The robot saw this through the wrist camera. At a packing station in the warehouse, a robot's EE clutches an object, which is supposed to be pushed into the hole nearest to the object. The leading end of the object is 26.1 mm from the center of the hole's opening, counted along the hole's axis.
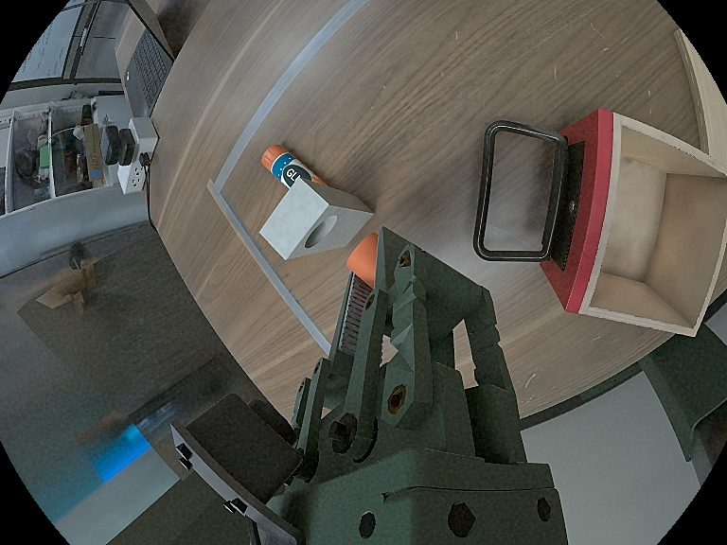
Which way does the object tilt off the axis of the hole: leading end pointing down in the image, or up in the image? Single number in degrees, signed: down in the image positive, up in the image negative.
3
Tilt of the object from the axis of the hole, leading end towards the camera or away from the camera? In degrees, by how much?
4° away
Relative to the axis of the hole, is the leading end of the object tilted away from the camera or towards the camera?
Away
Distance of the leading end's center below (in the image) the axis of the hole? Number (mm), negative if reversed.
-9
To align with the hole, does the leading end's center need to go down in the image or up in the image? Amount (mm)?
9 mm down
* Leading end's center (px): [361, 249]
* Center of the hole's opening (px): [321, 232]
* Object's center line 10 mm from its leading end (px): [373, 259]
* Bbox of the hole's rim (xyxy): [305, 215, 337, 248]
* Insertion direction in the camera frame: [-0.72, -0.69, 0.08]
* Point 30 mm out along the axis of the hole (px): [354, 264]
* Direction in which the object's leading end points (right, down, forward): [-0.75, -0.65, 0.16]
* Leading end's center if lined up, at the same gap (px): [350, 260]
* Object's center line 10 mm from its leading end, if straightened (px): [372, 260]
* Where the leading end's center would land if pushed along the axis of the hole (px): [331, 221]
